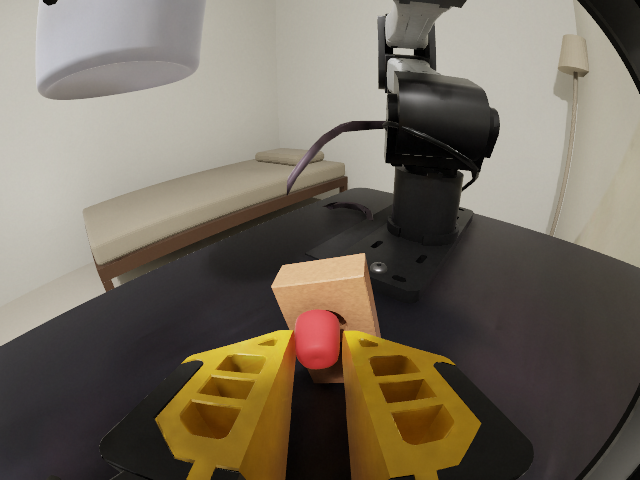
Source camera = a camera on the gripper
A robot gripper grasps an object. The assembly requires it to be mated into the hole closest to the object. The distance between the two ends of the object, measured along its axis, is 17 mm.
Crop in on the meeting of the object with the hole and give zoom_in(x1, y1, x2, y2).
zoom_in(290, 270, 400, 380)
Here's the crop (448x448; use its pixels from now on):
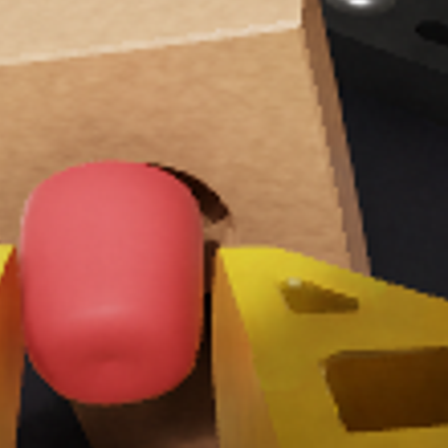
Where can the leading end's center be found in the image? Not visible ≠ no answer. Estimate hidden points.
[112, 219]
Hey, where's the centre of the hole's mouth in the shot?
[139, 237]
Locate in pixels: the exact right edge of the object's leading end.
[201, 228]
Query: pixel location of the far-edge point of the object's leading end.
[99, 275]
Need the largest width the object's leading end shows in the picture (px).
179 px
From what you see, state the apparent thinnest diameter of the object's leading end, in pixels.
120 px
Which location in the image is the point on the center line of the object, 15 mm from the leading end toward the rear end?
[110, 352]
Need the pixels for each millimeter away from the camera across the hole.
7.4
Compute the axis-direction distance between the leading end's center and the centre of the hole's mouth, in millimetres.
2.1 mm
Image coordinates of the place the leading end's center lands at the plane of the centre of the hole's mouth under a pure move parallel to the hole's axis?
[116, 204]
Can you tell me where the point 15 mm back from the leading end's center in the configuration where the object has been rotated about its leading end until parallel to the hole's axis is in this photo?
[81, 343]
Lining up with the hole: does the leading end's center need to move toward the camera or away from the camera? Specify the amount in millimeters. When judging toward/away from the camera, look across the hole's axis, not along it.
away, 3.6 mm
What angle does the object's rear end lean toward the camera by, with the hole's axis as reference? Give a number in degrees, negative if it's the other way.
-2
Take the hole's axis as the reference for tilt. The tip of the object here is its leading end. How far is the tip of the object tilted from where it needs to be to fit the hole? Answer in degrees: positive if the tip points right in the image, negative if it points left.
-9°
